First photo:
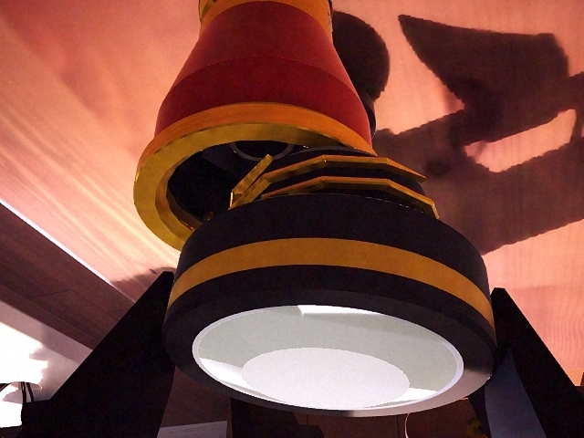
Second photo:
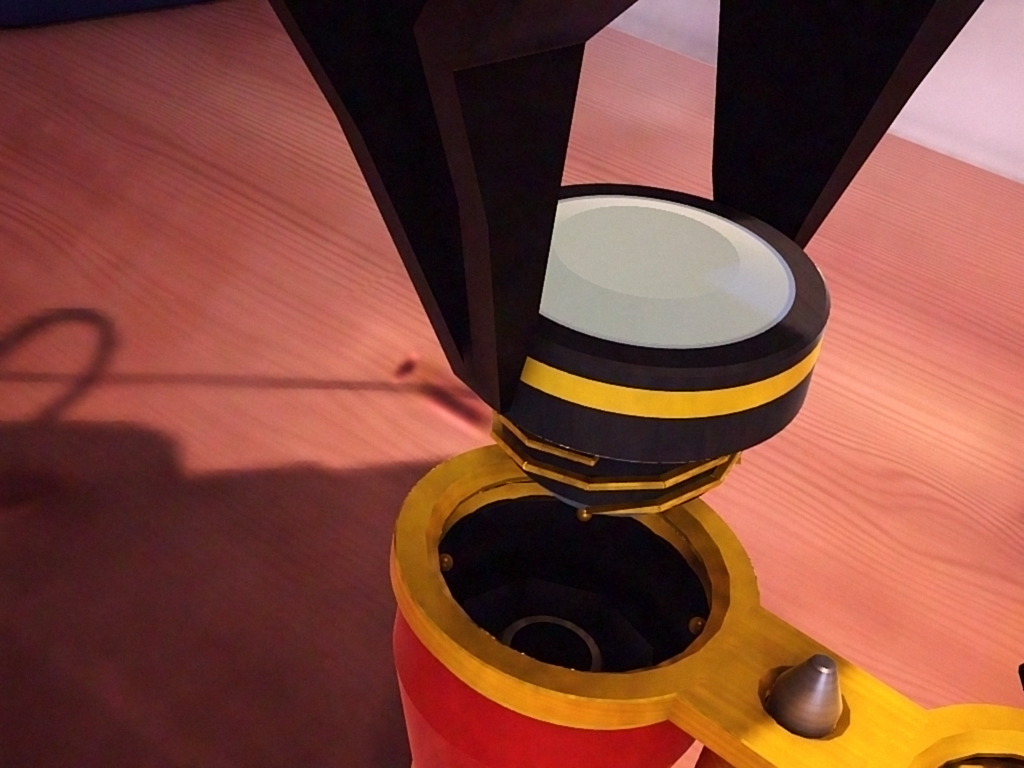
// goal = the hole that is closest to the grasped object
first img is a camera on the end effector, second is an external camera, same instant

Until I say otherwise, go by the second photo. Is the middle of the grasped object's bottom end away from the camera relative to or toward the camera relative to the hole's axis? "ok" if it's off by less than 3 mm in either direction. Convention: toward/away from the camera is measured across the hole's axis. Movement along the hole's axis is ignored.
Away

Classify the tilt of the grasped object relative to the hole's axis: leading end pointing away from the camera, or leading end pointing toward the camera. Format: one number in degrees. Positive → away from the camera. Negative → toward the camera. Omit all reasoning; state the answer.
+2.9

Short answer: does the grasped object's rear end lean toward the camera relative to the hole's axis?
Yes

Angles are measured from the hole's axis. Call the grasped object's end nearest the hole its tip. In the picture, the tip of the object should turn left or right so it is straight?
left

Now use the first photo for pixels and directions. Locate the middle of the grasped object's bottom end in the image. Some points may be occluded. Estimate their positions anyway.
(334, 193)

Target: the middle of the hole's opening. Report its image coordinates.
(261, 210)

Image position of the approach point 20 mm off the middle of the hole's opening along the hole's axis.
(259, 294)

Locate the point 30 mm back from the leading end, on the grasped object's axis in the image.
(326, 337)

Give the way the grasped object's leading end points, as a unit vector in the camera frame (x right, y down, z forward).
[0.09, -0.81, 0.58]

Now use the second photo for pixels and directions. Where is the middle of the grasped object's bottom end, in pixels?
(610, 458)

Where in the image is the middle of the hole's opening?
(579, 554)

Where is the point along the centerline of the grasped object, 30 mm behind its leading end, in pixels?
(638, 294)

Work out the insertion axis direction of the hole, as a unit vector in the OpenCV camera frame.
[-0.18, 0.82, 0.55]

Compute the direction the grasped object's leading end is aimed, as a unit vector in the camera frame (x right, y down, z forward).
[-0.08, 0.81, 0.58]

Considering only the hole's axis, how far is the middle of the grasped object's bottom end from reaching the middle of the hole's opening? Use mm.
4.4 mm

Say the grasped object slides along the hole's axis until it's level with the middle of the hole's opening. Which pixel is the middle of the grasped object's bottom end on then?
(604, 480)

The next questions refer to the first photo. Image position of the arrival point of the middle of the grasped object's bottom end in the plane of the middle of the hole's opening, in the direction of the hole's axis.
(333, 176)
